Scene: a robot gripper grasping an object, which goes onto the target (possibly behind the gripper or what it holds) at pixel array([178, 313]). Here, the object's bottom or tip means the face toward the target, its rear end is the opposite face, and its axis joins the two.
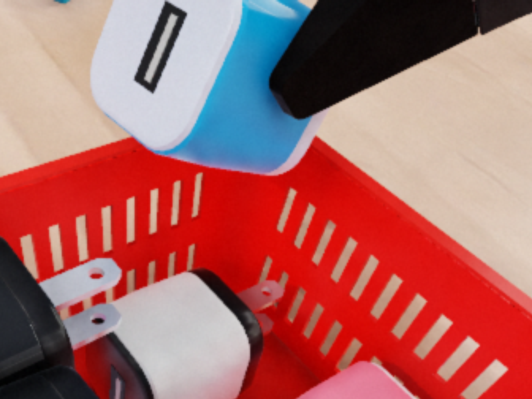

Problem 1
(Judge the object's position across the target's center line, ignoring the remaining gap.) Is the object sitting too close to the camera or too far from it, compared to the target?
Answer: Too far
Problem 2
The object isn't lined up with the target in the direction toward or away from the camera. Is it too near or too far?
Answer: Too far
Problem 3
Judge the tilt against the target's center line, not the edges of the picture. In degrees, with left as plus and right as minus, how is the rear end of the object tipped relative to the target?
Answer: -18°
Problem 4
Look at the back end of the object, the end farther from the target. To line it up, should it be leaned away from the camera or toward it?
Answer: Toward it
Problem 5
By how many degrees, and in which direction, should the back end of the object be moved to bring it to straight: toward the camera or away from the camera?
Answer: 23°, toward the camera
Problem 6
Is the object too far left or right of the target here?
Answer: left
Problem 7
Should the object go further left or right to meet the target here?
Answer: right
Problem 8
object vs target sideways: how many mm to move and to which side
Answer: 4.1 mm, right
